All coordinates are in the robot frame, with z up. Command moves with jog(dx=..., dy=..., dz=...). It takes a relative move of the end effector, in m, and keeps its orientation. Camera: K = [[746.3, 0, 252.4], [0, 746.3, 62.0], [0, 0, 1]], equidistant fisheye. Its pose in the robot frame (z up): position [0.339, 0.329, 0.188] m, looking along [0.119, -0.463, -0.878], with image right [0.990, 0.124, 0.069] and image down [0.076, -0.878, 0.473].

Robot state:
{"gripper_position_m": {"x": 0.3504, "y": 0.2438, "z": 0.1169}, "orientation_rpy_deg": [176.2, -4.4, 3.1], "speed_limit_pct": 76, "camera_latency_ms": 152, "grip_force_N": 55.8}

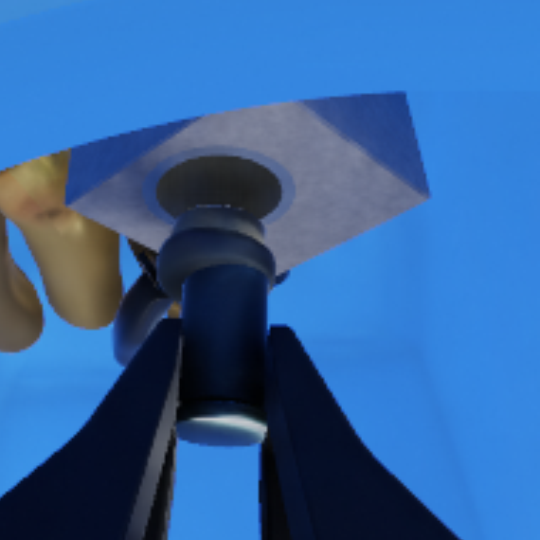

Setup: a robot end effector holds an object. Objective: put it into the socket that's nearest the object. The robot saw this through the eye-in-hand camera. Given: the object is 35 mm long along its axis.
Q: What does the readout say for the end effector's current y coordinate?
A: 0.2438 m
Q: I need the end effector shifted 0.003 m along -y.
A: jog(dx=0.0000, dy=-0.0030, dz=0.0000)
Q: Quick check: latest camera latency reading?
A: 152 ms
